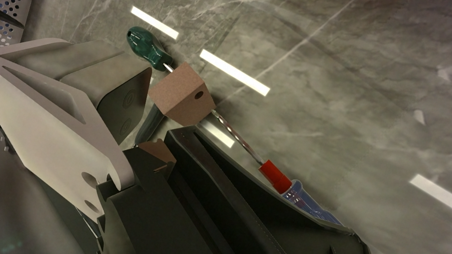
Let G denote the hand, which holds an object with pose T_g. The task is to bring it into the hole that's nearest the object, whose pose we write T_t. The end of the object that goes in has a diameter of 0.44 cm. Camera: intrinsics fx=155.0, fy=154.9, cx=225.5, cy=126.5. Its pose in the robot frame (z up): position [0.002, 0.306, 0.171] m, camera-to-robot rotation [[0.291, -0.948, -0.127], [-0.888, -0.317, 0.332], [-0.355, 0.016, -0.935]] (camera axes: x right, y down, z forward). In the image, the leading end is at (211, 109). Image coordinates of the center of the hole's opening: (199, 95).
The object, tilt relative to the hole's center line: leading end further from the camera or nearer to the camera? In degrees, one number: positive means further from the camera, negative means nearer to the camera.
2
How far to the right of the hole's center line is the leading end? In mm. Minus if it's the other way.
0
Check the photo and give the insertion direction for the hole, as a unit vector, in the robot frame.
[0.48, 0.88, 0.00]
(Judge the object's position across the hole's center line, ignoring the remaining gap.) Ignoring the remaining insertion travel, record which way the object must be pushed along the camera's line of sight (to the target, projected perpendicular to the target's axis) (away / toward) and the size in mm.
Away, 3 mm
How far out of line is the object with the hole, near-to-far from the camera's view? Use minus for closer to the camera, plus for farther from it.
-3 mm
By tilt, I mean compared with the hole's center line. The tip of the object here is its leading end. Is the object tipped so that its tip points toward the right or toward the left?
Its tip points toward the left.
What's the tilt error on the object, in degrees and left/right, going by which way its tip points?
2° left
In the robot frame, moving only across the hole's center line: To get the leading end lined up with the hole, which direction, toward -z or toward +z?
-z
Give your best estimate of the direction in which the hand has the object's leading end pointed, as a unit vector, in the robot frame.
[0.44, 0.90, -0.02]
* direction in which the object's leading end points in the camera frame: [-0.66, -0.70, 0.27]
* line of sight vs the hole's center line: 62°
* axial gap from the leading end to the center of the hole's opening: 19 mm
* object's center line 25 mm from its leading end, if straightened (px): (230, 131)
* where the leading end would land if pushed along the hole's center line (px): (197, 94)
